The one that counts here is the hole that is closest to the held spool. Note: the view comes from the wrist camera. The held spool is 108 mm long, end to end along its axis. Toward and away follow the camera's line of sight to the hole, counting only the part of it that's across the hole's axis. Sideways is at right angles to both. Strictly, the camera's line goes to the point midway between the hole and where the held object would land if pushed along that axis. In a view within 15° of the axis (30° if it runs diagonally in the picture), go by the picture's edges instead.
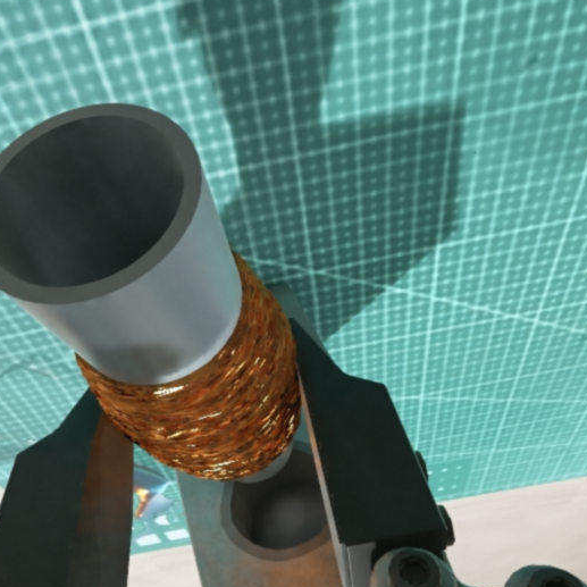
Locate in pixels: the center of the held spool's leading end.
[250, 439]

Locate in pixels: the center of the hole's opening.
[281, 496]

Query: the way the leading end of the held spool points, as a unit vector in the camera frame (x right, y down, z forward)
[0.14, 0.38, 0.91]

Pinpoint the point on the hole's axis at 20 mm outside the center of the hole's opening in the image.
[265, 460]

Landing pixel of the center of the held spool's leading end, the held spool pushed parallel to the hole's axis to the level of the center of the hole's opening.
[255, 450]

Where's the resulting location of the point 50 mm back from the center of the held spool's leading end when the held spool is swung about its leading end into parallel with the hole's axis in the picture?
[195, 320]

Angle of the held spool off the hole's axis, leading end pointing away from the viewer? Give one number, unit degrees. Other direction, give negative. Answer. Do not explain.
+19

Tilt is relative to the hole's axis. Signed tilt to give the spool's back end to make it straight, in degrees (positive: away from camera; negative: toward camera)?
+19°

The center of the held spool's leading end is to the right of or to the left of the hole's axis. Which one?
Left

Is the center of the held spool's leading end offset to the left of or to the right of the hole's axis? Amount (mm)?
Left, 1 mm

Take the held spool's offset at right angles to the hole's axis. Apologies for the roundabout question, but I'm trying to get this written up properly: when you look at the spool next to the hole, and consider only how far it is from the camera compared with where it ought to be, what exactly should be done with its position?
Move it closer to the camera

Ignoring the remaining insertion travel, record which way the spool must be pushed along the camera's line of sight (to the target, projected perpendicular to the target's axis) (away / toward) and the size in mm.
Toward, 17 mm
